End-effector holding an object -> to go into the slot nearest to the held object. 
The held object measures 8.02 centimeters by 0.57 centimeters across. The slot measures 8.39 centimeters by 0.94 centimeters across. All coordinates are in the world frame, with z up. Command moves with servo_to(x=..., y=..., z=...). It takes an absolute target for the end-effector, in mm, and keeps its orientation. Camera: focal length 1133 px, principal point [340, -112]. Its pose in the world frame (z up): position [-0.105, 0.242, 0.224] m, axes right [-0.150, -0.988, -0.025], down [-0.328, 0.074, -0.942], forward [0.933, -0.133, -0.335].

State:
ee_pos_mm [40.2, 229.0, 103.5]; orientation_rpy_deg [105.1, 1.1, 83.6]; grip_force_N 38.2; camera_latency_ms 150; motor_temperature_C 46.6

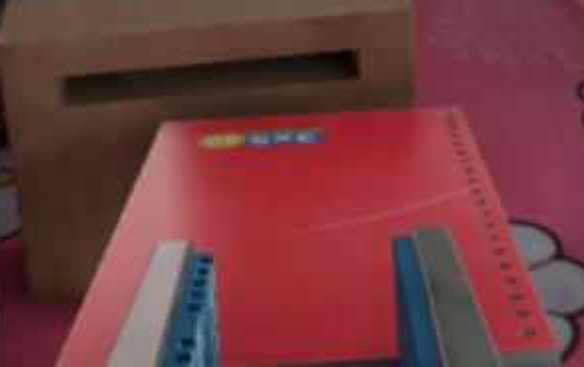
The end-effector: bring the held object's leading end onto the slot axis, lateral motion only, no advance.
servo_to(x=40.2, y=254.6, z=110.4)

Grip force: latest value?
38.2 N
